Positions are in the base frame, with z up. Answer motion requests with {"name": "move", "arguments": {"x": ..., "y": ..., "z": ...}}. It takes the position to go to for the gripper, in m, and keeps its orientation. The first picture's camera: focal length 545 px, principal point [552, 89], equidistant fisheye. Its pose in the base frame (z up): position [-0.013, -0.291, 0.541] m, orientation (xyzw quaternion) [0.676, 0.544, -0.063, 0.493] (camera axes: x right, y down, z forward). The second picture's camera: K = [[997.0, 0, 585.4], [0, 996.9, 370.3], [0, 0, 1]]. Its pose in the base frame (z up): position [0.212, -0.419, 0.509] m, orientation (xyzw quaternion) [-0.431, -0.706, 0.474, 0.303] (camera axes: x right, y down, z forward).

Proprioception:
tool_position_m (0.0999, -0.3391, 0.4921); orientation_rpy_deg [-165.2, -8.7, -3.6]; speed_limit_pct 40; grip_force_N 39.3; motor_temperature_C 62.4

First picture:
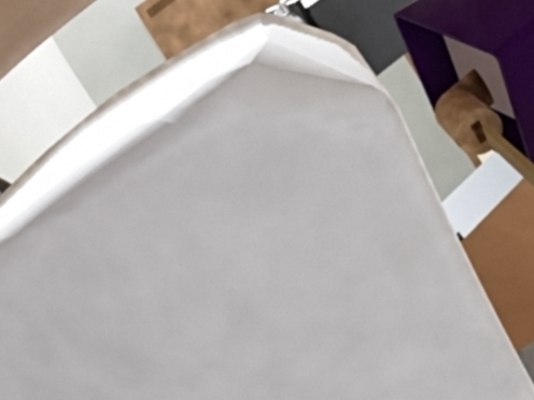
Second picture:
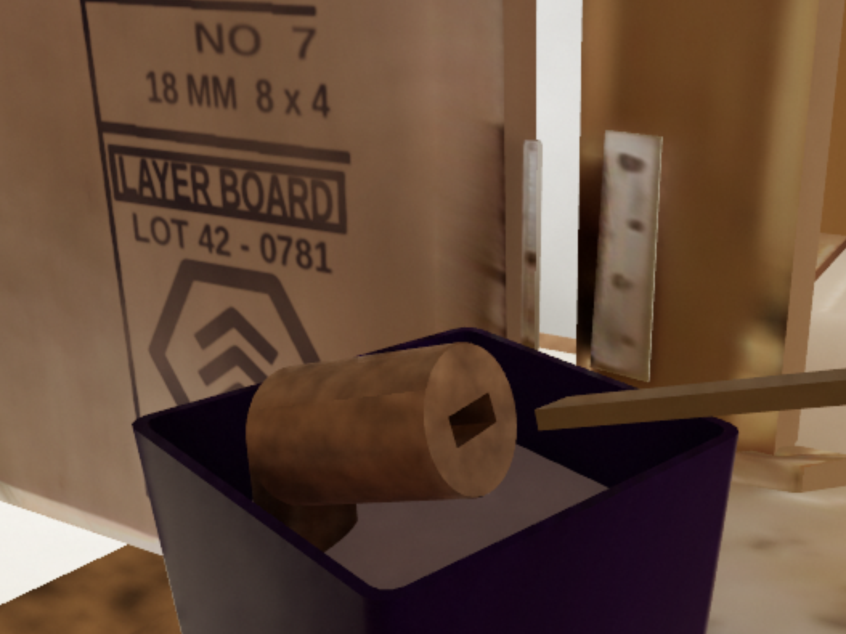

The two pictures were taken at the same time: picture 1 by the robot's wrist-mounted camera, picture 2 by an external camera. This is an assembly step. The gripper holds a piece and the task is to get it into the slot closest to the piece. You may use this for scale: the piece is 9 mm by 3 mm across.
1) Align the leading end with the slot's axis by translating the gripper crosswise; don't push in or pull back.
{"name": "move", "arguments": {"x": 0.1027, "y": -0.3394, "z": 0.4931}}
